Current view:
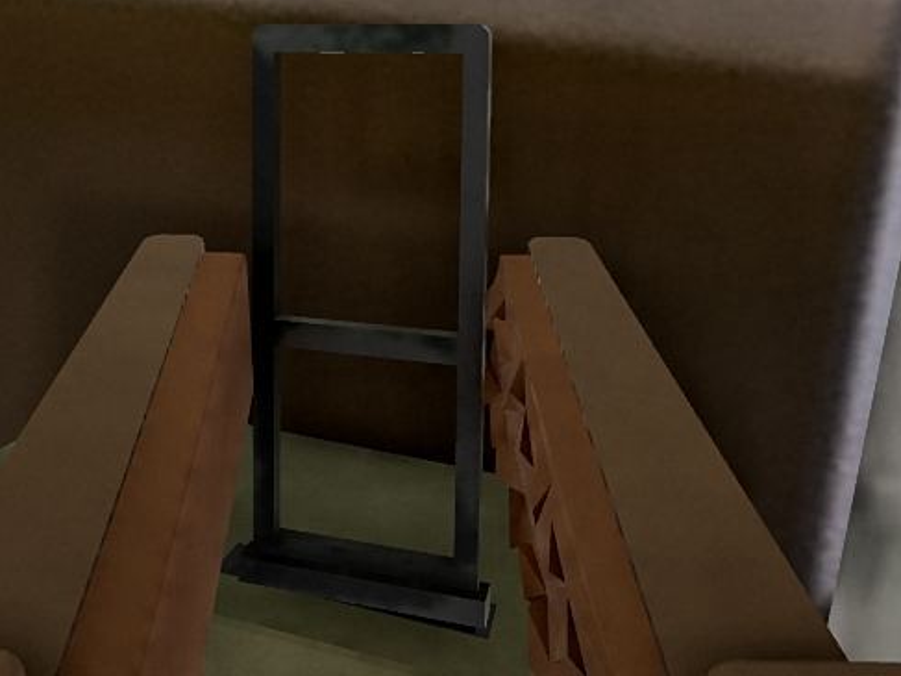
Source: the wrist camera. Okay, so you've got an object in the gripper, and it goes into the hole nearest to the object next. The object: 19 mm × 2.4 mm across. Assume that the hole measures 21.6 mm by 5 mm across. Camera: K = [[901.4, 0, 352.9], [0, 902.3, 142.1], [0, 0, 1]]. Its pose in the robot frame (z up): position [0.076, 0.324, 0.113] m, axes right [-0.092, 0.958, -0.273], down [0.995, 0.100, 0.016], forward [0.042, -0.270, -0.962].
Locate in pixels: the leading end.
(361, 594)

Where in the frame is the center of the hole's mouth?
(353, 587)

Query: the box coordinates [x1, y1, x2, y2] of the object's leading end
[238, 564, 489, 628]

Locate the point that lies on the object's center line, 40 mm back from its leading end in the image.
(366, 59)

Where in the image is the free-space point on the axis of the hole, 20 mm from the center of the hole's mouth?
(375, 357)

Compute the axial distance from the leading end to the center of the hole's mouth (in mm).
4.7 mm

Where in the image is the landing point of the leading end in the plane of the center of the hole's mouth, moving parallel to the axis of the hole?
(355, 655)

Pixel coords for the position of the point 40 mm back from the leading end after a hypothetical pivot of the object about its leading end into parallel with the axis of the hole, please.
(411, 62)

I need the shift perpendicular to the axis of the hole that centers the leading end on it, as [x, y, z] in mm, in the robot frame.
[0.0, -2.7, -9.1]

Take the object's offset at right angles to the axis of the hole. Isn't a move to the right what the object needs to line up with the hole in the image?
No

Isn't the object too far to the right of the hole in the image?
Yes

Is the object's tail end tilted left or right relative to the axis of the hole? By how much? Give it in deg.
left, 5°

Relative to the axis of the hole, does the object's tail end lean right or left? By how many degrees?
left, 5°

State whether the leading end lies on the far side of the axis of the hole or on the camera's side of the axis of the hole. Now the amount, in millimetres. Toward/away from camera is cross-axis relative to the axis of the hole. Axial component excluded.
camera's side, 9.5 mm

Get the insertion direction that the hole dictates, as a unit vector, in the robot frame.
[1.00, 0.00, 0.00]

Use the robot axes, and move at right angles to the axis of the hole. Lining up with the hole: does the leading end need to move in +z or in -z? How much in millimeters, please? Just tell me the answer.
-z, 9.1 mm

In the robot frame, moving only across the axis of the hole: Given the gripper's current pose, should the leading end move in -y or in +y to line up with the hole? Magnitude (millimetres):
-y, 2.7 mm

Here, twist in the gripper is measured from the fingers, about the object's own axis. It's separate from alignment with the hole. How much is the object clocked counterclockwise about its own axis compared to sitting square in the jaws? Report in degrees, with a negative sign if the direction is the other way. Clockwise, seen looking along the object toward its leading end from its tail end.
-16

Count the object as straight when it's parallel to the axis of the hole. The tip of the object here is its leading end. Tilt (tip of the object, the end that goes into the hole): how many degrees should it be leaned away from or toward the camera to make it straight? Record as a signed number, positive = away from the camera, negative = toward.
-3°

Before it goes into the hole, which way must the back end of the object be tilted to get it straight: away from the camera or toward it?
The back end must be tilted 3° away from the camera.

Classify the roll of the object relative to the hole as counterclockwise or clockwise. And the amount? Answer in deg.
clockwise, 1°
